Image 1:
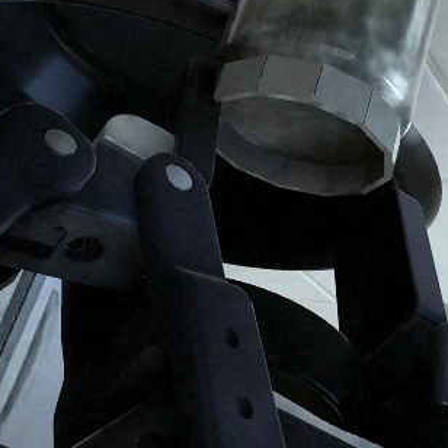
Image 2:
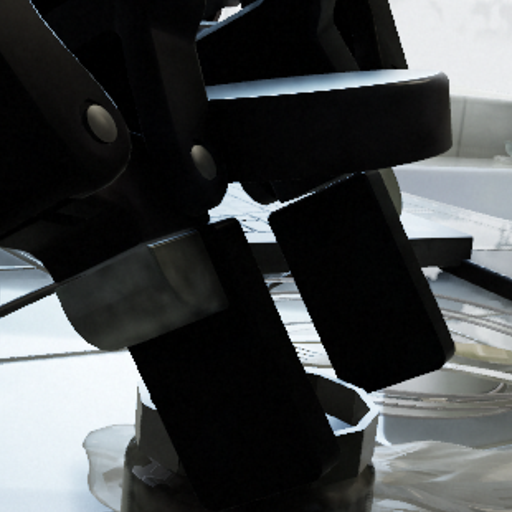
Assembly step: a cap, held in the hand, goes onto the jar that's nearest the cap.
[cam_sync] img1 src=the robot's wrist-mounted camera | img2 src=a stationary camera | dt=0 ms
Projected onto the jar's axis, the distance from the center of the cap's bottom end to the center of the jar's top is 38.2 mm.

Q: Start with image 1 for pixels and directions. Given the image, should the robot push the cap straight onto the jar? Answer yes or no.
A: No. Tilt the cap's rear end 12 degrees away from the viewer, pivoting on its leading end. Move the cap 3.0 mm toward the viewer. Then push it straight on.
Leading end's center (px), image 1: (236, 343)
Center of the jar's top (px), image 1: (293, 148)
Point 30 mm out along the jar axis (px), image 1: (250, 294)
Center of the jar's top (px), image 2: (259, 396)
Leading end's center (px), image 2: (304, 158)
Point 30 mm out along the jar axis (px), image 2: (278, 210)
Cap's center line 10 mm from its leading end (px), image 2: (297, 91)
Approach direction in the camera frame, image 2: [-0.12, 0.96, 0.27]
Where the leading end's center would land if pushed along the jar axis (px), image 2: (278, 397)
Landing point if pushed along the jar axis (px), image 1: (292, 155)

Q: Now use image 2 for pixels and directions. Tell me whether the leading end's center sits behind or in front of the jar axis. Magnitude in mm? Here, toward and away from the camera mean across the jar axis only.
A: 0.2 mm behind

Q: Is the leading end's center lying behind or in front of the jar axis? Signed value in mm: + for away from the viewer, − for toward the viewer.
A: +0.2
